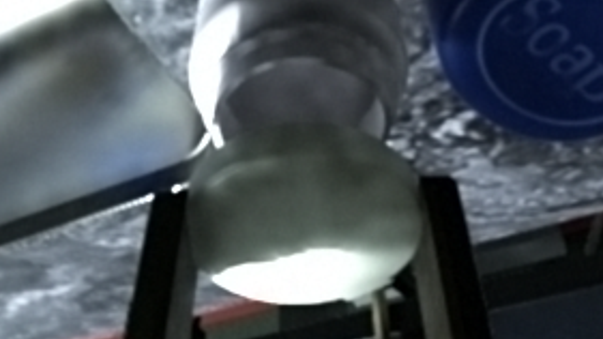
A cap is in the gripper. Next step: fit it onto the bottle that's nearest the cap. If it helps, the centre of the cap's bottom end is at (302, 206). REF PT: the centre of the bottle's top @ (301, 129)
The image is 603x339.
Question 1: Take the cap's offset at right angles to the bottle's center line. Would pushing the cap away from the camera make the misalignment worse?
Yes
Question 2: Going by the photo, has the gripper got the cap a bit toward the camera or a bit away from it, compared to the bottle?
A bit away from the camera, 2 mm.
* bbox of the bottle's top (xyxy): [210, 57, 392, 187]
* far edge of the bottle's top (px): (303, 187)
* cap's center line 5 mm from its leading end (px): (303, 227)
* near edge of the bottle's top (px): (299, 56)
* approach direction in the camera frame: [-0.01, -0.75, 0.67]
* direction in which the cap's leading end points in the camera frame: [-0.03, -0.72, 0.69]
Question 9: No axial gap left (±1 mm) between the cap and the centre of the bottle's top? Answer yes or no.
no
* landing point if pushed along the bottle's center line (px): (300, 134)
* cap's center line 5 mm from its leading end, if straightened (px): (303, 228)
